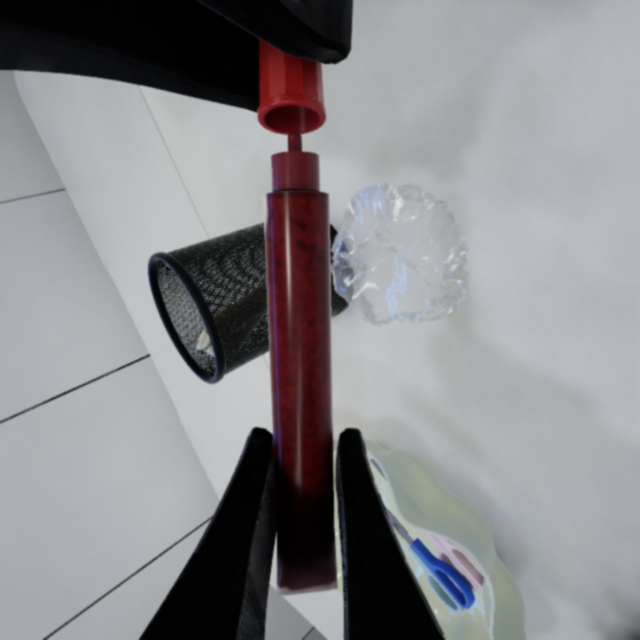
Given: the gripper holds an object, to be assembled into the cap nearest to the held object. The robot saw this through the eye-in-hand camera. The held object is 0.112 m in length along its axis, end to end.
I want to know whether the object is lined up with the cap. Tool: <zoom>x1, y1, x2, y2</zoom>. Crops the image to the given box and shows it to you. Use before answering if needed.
<zoom>120, 40, 380, 300</zoom>
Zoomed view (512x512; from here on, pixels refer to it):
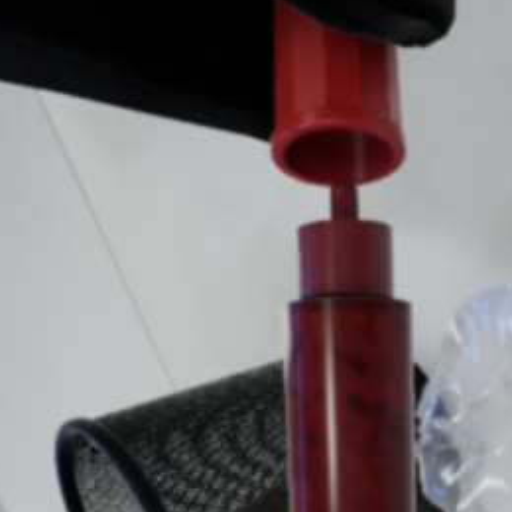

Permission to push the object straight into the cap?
Not yet. Swing the object's back end 10 deg toward the viewer, pivoting on its leading end. Then slide it straight in.

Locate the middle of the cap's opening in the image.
(338, 157)

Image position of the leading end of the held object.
(343, 178)

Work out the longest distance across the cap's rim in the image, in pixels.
110

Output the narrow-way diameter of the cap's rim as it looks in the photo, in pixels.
54

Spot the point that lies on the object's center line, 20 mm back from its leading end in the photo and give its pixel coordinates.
(349, 368)

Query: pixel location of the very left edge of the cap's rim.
(283, 158)

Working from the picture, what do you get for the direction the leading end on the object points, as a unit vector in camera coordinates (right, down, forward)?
[-0.02, -0.99, -0.17]

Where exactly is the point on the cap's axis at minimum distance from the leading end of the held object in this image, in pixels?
(339, 178)
